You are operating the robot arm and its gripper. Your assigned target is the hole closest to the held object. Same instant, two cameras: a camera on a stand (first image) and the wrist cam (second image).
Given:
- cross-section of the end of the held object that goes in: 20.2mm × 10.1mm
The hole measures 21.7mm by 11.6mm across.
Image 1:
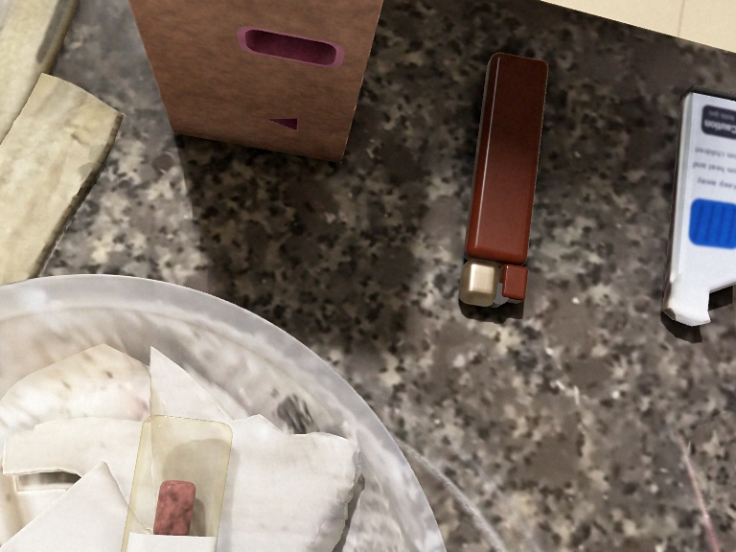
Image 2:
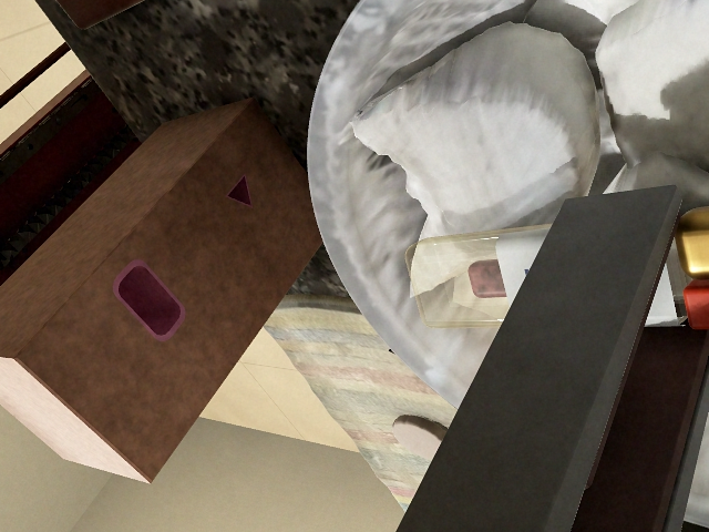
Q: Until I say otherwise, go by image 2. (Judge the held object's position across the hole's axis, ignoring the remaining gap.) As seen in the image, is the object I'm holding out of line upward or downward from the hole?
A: upward
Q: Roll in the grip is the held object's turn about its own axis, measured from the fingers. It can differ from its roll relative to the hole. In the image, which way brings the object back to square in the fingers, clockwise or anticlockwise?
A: anticlockwise
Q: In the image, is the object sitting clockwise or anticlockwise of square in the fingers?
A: clockwise
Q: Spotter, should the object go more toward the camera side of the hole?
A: Yes
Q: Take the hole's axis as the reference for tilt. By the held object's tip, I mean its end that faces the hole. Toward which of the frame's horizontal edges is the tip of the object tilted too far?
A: Toward the bottom edge
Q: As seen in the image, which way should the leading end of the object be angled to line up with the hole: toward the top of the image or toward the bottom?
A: top
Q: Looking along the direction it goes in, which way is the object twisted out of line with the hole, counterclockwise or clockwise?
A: It's twisted 26° clockwise out of line.
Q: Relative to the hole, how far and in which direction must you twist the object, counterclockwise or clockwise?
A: Twist it 26° counterclockwise.
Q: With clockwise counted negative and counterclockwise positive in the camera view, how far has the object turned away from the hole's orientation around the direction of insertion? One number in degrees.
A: -26°
